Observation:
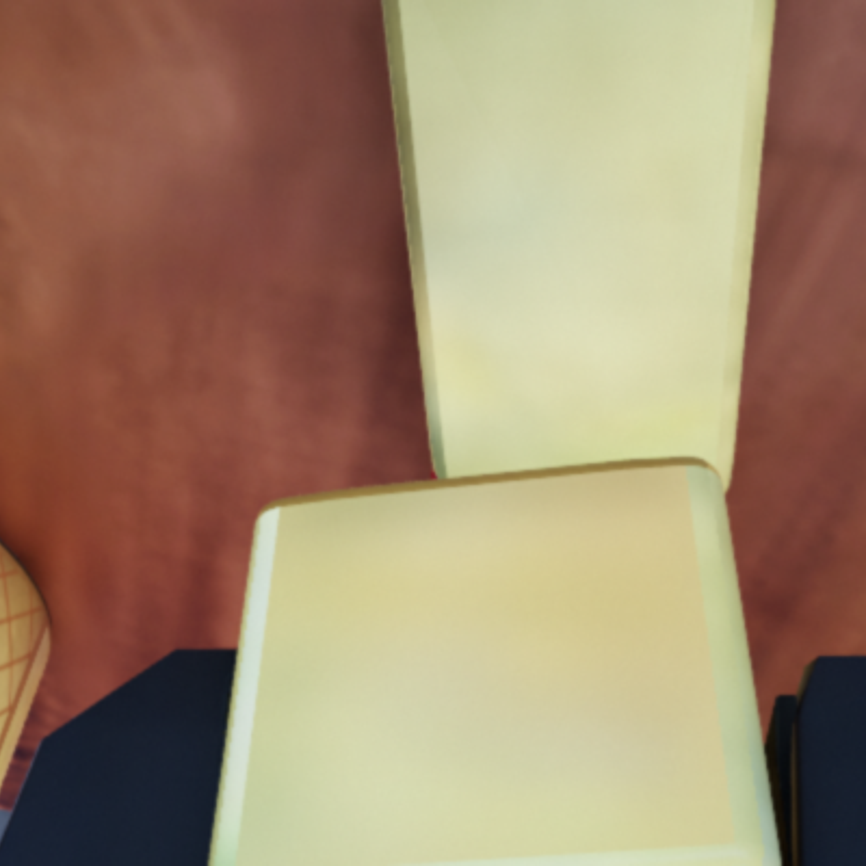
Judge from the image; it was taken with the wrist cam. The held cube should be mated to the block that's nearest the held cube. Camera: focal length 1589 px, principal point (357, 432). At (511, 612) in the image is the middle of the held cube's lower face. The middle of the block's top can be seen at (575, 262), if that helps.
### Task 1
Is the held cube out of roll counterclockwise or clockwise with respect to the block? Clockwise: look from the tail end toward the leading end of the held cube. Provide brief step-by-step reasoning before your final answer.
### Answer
Across its leading end, its midline runs from (302, 631) to (731, 593)
Matched to the block, that would run from (298, 618) to (730, 607)
So it's rolled about 6° counterclockwise
Answer: counterclockwise
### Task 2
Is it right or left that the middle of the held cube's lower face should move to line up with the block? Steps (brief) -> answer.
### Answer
Leading end at (511, 612), block at (575, 262)
Gap along the axis ≈ 36.5 mm
Pushed straight on, it lands at (556, 264)
Its miss has a component of 19.0 px left
Scale that way ≈ 12.07 px/mm
Offset = 19.0 / 12.07 = 1.6 mm
Answer: right
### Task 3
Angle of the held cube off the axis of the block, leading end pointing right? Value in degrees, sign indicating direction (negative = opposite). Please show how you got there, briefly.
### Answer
Leading end at (511, 612)
10 mm back along its center line: (514, 735)
If it were straight, that would be at (495, 737)
The difference has a component of 18.2 px right
At about 15.76 px/mm, that's 18.2 / 15.76 = 1.2 mm
Its tail end leans asin(1.2 / 10) = 7° that way, so its leading end points left
Answer: -7
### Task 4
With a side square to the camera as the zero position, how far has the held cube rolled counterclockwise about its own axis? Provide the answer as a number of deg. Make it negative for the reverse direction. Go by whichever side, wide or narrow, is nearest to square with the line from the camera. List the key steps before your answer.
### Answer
Across its leading end, its midline runs from (302, 631) to (731, 593)
Square to the camera, that would run from (297, 615) to (730, 610)
So it's rolled about 7° counterclockwise
Answer: 7
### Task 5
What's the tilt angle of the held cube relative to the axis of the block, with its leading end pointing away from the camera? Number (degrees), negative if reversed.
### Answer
2
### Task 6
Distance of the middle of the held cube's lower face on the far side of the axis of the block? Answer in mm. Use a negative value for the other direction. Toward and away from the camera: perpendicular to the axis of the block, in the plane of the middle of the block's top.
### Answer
0.4
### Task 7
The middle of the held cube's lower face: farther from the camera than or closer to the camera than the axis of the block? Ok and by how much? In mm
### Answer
0.4 mm farther
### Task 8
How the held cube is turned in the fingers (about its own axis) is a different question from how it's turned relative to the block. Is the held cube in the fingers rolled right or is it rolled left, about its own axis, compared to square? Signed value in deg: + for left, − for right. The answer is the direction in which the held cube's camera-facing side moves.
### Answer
7
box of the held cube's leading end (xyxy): [248, 437, 740, 751]
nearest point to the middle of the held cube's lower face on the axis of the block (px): (535, 612)
